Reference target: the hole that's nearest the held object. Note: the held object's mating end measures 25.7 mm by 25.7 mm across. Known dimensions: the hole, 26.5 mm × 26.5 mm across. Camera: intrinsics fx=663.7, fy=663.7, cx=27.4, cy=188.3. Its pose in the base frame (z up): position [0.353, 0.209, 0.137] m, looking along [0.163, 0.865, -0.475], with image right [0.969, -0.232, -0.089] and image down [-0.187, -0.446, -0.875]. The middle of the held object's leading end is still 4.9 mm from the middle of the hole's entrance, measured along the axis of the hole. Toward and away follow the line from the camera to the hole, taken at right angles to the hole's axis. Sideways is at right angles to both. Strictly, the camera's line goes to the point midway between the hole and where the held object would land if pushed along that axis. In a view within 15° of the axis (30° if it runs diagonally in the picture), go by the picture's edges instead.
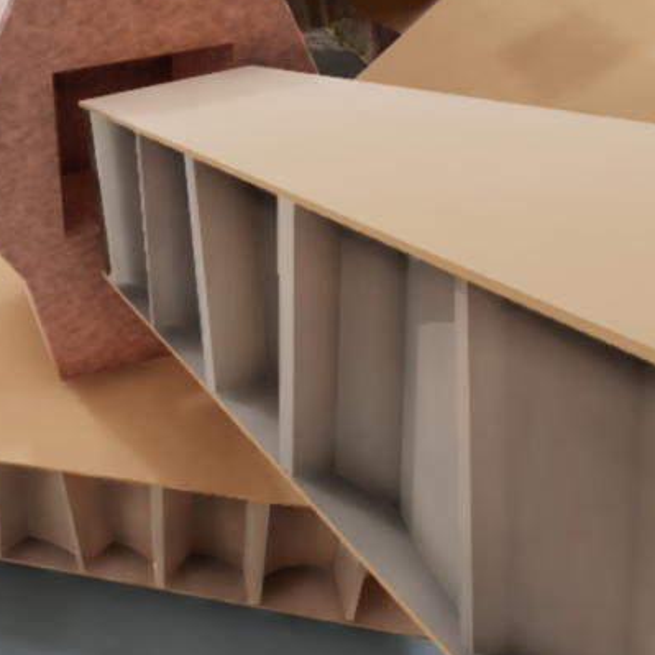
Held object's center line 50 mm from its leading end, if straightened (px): x=449, y=446
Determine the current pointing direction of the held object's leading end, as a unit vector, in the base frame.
[-0.03, 0.98, -0.20]
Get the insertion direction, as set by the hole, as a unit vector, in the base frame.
[0.00, 1.00, 0.00]
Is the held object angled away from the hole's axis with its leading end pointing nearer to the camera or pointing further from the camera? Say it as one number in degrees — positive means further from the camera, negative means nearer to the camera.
8.2
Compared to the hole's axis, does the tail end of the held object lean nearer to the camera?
Yes
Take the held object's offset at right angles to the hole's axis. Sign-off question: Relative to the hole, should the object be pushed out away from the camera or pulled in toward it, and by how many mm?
In toward the camera, 3.6 mm
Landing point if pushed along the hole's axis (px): x=161, y=158
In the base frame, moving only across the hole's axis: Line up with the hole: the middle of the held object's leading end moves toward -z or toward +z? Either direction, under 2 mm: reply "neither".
+z
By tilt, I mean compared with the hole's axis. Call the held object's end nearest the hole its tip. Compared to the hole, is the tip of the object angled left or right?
Left.
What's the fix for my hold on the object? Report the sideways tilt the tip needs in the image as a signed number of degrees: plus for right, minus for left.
8.5°
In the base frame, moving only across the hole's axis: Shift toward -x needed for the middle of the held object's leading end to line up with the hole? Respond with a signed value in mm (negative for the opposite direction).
2.5
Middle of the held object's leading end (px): x=175, y=172
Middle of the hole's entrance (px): x=145, y=145
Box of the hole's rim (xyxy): [52, 42, 234, 239]
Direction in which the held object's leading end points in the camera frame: [-0.23, -0.25, 0.94]
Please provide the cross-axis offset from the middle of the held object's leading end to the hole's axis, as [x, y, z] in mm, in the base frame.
[-2.5, 0.0, 2.6]
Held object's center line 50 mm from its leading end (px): x=484, y=332
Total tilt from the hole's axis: 11.8°
